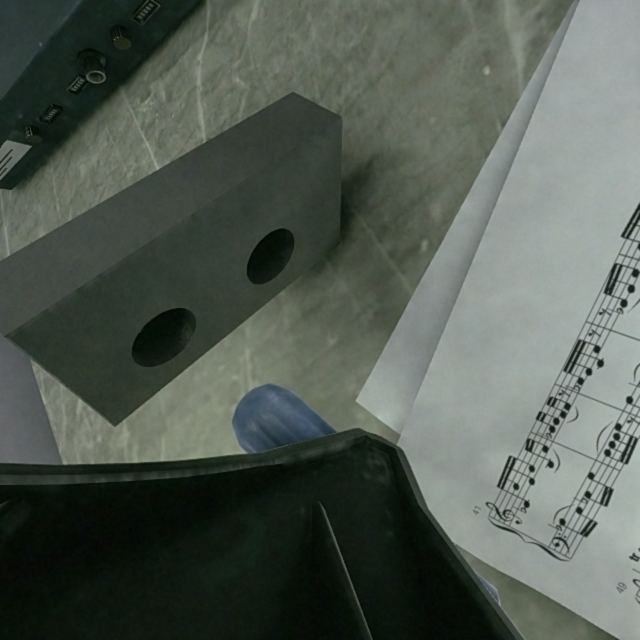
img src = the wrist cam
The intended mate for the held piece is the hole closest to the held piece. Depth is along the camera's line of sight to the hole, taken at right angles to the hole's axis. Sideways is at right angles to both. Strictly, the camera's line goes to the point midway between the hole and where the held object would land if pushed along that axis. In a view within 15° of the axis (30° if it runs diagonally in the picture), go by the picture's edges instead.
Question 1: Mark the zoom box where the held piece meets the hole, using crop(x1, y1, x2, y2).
crop(60, 250, 300, 490)
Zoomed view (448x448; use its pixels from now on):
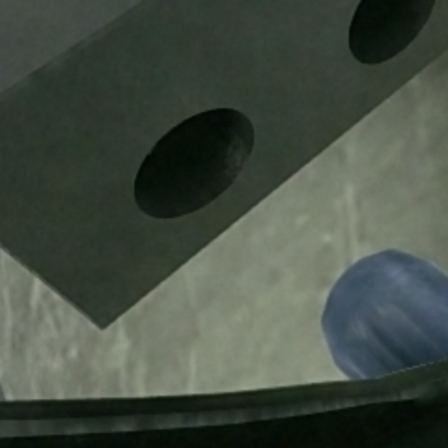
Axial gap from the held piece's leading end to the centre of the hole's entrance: 34.0 mm
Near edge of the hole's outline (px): [165, 134]

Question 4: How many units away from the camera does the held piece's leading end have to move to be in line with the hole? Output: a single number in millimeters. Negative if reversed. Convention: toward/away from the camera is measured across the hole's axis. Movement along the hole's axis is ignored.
-2.3

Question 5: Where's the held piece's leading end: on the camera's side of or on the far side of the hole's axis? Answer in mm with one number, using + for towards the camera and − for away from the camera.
-2.3
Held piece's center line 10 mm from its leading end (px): [397, 324]
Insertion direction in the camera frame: [-0.73, -0.57, 0.39]
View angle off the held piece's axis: 68 degrees
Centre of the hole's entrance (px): [197, 164]
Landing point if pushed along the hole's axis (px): [221, 154]
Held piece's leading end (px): [352, 281]
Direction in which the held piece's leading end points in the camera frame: [-0.73, -0.57, 0.38]
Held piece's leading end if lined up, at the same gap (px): [330, 296]
